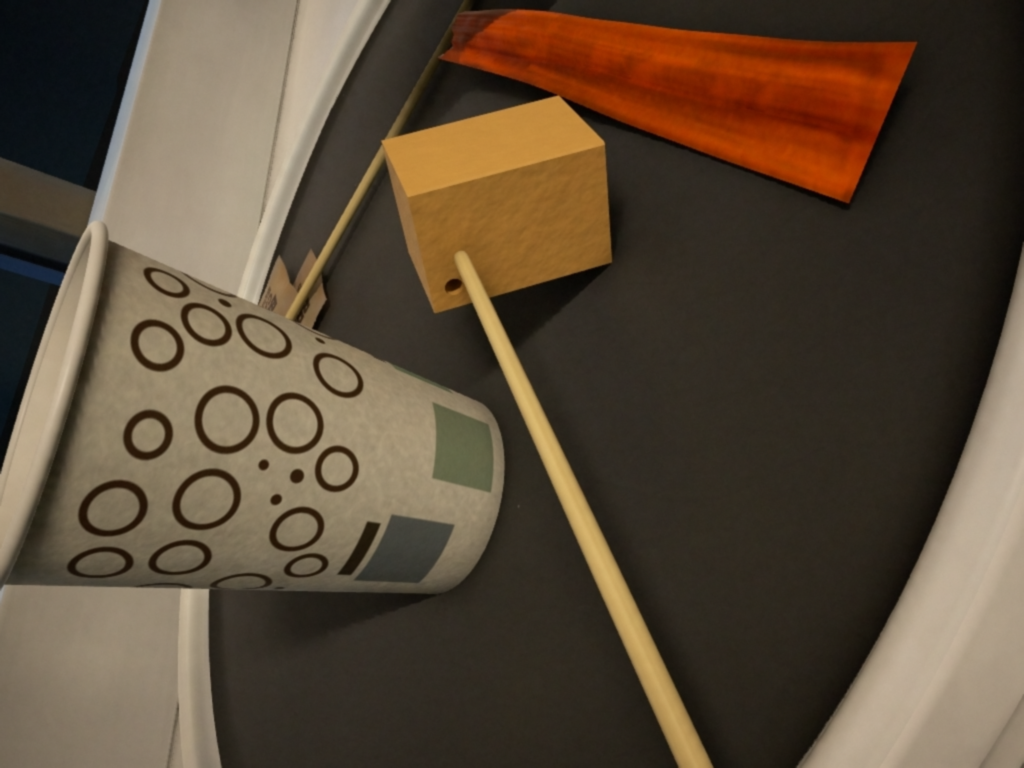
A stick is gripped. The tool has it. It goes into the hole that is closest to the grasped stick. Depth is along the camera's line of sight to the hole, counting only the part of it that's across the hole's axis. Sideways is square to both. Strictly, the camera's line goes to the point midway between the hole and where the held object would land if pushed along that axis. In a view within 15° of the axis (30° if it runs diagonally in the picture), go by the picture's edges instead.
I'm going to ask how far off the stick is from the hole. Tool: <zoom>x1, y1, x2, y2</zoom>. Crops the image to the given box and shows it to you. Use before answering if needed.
<zoom>360, 170, 540, 350</zoom>
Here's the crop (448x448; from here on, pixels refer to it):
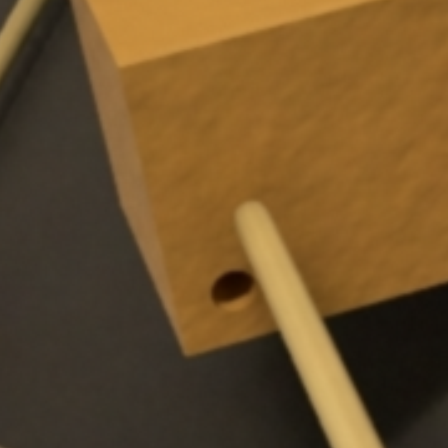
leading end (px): (248, 210)
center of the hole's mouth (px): (234, 290)
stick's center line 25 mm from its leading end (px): (328, 384)
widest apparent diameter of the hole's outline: 47 px
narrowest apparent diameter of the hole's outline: 39 px
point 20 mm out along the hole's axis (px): (286, 401)
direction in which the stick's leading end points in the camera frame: [-0.33, -0.72, 0.62]
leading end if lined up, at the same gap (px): (238, 300)
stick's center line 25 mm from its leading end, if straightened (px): (319, 348)
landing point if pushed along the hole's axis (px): (243, 201)
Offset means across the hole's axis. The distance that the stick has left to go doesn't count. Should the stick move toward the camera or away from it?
away
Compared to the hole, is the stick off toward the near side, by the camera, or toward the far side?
Toward the near side, 8.9 mm.
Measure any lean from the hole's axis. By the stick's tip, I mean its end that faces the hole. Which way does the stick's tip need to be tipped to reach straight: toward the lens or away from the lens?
Away from the lens, by 10°.
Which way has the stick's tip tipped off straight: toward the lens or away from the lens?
Toward the lens, by 10°.
